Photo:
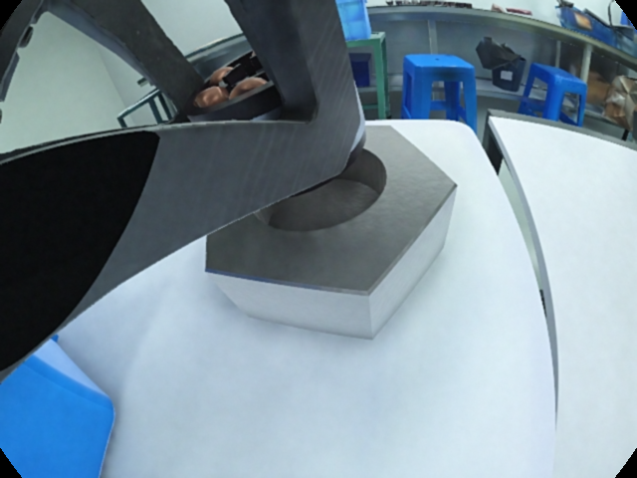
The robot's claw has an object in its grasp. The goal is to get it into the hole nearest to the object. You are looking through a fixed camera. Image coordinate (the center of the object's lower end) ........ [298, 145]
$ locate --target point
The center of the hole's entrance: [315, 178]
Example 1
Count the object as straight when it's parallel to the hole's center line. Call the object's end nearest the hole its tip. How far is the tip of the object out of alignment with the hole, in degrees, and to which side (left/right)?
8 degrees, right
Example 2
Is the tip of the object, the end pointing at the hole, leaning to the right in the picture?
Yes
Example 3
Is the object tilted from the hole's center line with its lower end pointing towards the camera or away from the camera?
away
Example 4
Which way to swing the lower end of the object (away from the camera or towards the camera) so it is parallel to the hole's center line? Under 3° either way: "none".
towards
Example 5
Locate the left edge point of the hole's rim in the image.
[249, 198]
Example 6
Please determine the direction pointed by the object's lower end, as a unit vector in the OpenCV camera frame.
[0.32, 0.49, 0.81]
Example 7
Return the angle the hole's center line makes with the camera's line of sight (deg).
55°
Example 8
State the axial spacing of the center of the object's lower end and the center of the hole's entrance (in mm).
10.8 mm
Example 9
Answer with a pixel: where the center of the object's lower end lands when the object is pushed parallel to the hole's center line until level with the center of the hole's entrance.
[308, 178]
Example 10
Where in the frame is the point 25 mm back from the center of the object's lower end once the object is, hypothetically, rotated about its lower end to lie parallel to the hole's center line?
[270, 50]
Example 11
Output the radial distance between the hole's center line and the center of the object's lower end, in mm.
2.3 mm
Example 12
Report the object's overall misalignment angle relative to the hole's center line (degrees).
11°
